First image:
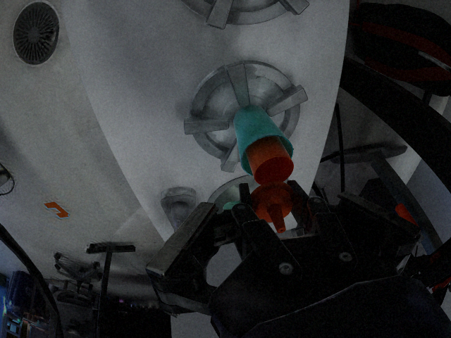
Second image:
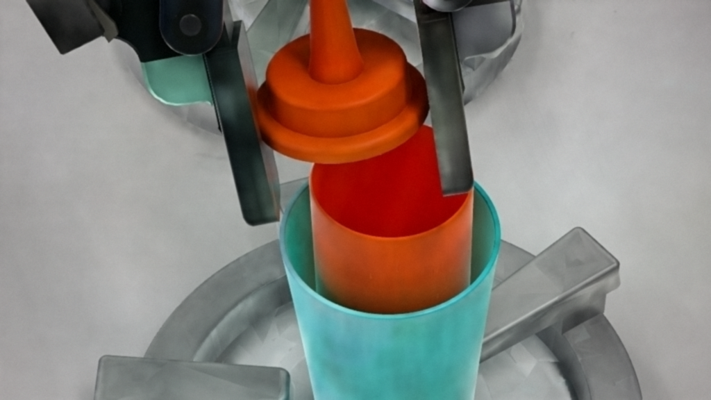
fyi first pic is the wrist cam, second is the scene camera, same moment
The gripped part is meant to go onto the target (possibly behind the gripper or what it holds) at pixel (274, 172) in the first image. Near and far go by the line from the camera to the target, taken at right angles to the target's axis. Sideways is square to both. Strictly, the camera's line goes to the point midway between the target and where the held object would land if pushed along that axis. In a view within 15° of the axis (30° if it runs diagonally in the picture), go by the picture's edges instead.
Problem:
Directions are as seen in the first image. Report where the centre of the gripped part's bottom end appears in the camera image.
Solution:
(270, 199)
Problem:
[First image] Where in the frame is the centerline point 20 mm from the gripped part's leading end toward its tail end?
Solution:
(277, 219)
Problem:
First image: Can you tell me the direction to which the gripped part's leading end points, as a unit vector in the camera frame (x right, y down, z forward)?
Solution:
[-0.08, -0.57, 0.82]
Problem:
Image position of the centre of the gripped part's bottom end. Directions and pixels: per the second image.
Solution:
(341, 109)
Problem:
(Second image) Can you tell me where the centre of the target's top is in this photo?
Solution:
(391, 176)
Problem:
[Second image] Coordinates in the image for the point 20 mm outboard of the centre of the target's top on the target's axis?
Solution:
(389, 110)
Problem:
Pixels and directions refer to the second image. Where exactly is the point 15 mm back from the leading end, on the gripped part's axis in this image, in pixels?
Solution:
(333, 47)
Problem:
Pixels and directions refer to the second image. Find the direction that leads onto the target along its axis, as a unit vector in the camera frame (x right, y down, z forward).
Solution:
[0.04, 0.67, 0.74]
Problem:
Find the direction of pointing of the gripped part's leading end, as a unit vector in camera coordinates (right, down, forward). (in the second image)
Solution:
[0.10, 0.77, 0.63]
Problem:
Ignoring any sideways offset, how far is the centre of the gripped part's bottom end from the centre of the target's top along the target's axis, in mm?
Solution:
24.5 mm
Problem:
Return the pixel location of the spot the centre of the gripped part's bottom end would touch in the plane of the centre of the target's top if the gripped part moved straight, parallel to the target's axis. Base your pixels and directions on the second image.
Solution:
(346, 191)
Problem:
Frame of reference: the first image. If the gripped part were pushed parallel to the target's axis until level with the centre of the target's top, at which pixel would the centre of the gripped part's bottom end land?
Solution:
(262, 176)
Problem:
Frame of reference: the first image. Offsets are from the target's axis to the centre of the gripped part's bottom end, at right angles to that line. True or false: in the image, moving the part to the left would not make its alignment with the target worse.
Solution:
False
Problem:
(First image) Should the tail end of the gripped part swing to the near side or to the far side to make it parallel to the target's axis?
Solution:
Far side
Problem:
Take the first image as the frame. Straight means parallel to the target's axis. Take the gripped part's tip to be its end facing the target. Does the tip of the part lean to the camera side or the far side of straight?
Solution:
It leans to the far side, by 9°.
